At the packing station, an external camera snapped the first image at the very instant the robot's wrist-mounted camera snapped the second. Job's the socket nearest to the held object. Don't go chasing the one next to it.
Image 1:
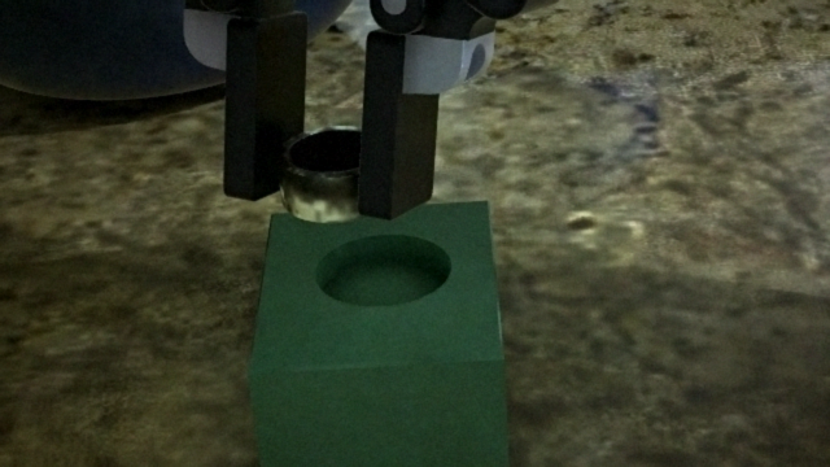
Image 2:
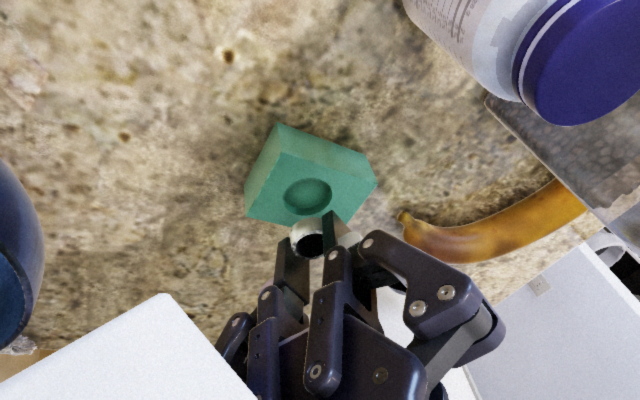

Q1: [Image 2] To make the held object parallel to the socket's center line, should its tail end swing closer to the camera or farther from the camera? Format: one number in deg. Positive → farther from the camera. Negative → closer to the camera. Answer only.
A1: 1
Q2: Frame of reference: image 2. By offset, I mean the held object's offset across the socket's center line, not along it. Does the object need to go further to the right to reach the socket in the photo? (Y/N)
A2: Y
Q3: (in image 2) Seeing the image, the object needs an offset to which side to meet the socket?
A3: The right
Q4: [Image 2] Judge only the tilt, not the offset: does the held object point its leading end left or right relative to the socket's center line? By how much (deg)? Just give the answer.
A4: 0 degrees
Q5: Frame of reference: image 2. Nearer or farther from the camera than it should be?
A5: farther
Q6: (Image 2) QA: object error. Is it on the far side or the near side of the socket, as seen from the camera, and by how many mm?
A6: Far side, 7.7 mm
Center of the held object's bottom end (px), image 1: (338, 196)
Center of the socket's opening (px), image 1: (383, 269)
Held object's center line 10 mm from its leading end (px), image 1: (334, 154)
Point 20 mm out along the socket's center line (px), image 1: (375, 189)
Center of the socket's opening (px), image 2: (307, 197)
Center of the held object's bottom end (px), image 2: (310, 231)
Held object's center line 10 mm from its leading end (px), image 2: (313, 244)
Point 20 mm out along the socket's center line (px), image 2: (313, 221)
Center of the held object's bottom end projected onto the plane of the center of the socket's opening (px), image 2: (305, 207)
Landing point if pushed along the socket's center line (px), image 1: (346, 277)
